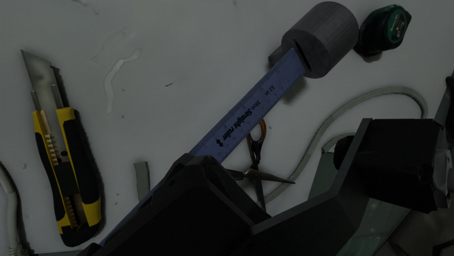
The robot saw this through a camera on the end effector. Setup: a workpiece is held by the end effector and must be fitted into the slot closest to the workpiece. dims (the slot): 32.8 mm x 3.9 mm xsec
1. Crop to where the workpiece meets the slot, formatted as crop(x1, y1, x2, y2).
crop(190, 0, 320, 130)
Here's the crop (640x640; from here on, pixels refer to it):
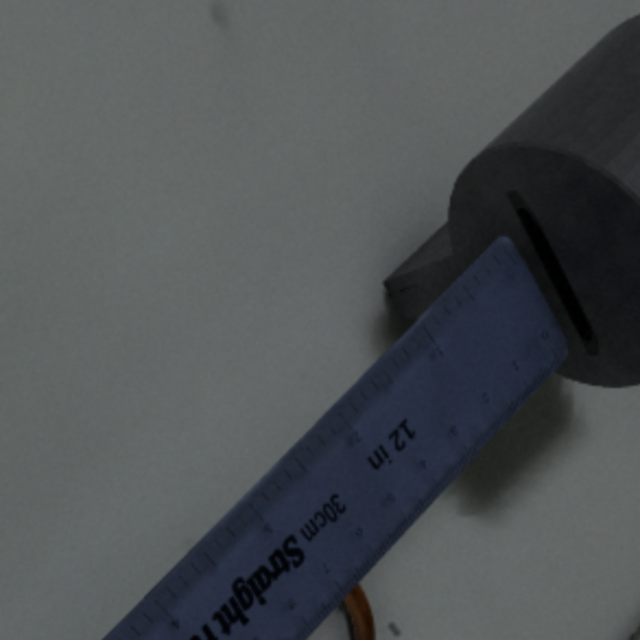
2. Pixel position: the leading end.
[540, 293]
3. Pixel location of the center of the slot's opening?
[557, 276]
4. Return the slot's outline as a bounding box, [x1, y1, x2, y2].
[518, 209, 590, 340]
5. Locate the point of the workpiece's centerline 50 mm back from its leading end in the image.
[388, 452]
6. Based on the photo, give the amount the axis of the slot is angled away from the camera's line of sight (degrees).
54.6 degrees
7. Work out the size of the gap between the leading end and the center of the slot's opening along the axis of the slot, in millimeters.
4 mm
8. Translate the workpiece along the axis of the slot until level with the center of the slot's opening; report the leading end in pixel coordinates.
[553, 279]
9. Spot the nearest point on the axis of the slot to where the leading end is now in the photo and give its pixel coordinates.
[543, 290]
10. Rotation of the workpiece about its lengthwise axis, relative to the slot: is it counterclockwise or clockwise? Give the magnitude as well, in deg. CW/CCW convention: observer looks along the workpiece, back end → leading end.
Counterclockwise, 1.0 degrees
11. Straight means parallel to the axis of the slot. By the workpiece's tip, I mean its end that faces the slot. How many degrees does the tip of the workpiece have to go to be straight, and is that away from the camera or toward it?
4.7°, toward the camera
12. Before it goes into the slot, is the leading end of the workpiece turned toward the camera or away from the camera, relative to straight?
away
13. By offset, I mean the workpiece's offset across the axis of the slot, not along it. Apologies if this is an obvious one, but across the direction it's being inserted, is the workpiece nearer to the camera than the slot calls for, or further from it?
further
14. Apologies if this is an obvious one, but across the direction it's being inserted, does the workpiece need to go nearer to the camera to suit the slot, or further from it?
nearer
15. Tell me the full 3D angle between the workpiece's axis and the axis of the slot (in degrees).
5.1 degrees
